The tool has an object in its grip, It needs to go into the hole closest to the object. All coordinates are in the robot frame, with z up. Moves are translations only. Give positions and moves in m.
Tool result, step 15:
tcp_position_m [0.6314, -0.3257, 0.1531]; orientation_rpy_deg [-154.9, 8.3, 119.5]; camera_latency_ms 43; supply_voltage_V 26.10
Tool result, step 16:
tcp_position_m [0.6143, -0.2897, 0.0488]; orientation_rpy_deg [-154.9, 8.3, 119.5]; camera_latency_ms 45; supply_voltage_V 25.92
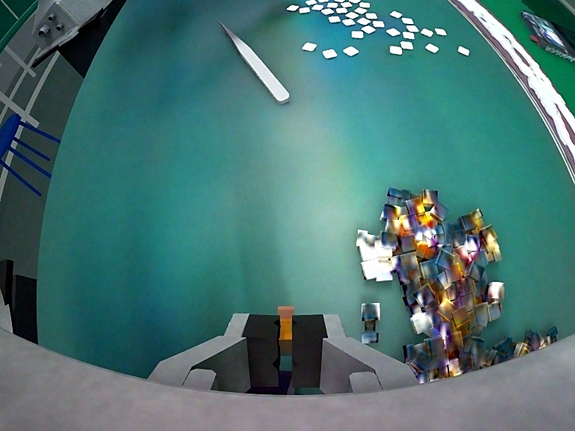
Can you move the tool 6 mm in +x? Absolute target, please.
[0.6203, -0.2897, 0.0488]
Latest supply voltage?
25.92 V
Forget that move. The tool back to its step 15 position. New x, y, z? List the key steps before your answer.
Now at [0.6143, -0.2897, 0.0488]
Move by [0.0171, -0.0360, 0.1043]
x: 0.6143 + 0.0171 = 0.6314
y: -0.2897 - 0.0360 = -0.3257
z: 0.0488 + 0.1043 = 0.1531
=> [0.6314, -0.3257, 0.1531]
